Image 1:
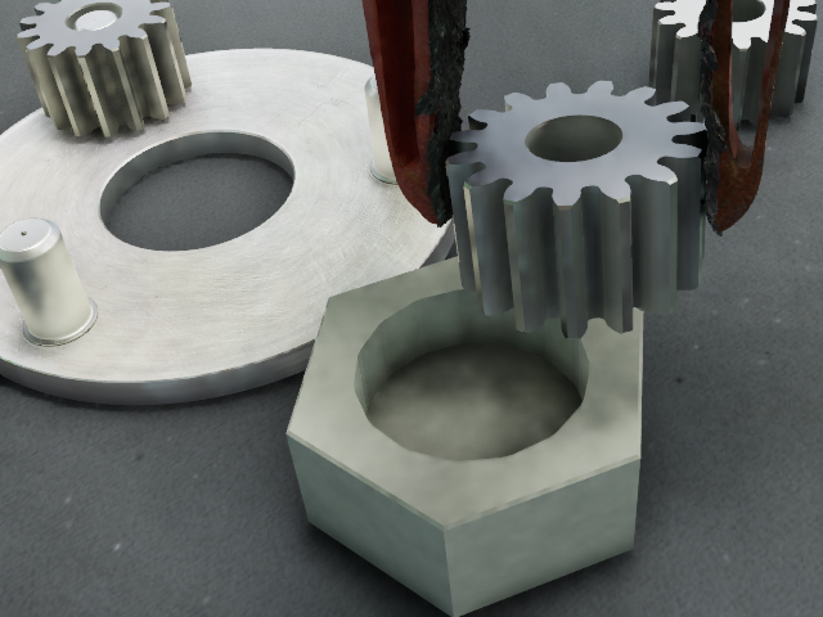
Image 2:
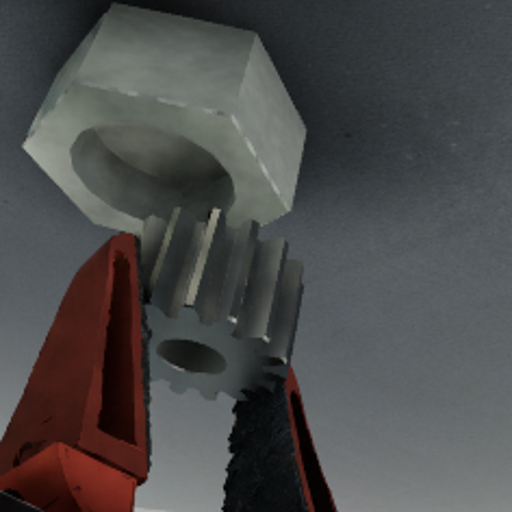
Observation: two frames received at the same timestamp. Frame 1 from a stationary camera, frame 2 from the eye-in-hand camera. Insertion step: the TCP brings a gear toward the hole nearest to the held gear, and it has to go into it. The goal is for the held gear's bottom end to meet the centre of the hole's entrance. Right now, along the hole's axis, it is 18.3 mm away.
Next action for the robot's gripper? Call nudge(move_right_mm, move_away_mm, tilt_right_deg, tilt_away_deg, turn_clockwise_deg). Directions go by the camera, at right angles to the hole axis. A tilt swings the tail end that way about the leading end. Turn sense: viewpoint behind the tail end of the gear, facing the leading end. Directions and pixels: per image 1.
nudge(-20.3, -7.1, 3, -7, 0)
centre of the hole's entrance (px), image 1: (470, 368)
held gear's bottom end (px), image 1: (580, 265)
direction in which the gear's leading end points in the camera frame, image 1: [0.13, 0.80, 0.59]
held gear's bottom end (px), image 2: (216, 265)
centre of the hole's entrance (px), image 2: (151, 179)
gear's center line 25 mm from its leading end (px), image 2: (191, 356)
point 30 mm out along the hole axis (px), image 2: (115, 283)
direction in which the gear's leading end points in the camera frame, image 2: [0.23, -0.70, 0.67]
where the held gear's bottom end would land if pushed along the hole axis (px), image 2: (233, 202)
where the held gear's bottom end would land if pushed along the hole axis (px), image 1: (579, 338)
